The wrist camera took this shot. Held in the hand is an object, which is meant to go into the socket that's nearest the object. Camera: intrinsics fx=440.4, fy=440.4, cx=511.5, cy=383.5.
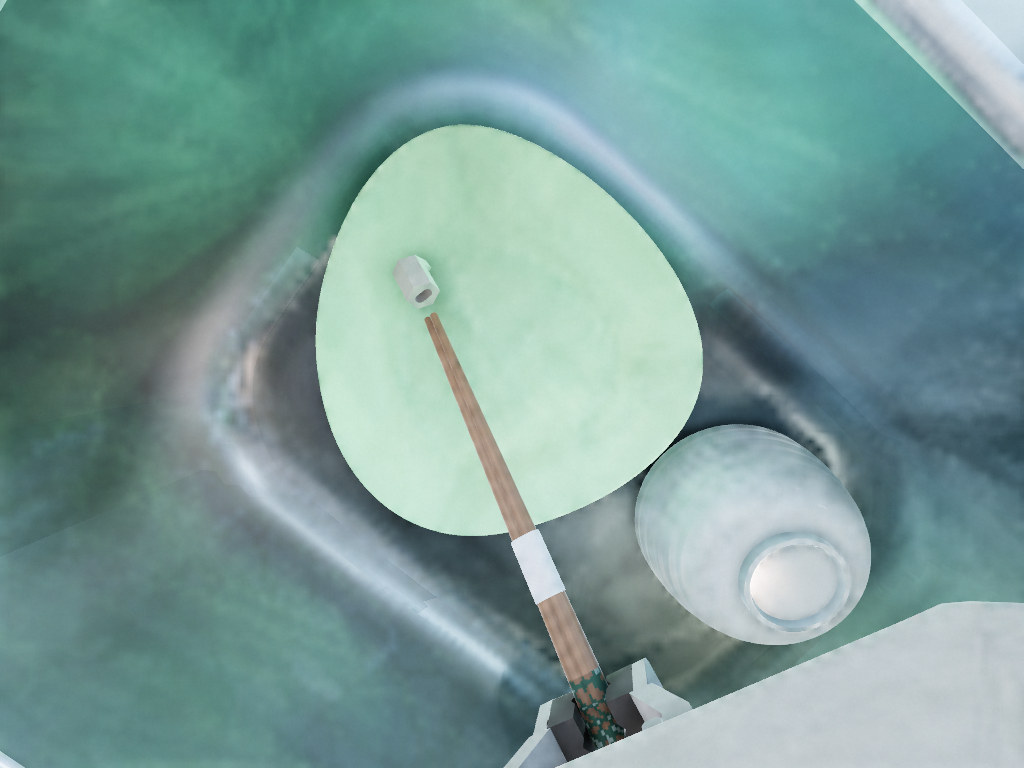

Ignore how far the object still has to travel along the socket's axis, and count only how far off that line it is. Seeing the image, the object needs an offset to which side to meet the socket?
The right

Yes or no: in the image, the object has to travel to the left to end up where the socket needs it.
No

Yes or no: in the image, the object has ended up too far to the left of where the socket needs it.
Yes

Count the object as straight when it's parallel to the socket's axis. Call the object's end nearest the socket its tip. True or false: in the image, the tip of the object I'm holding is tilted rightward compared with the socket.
True

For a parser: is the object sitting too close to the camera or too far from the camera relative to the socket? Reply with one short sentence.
It is too close to the camera.
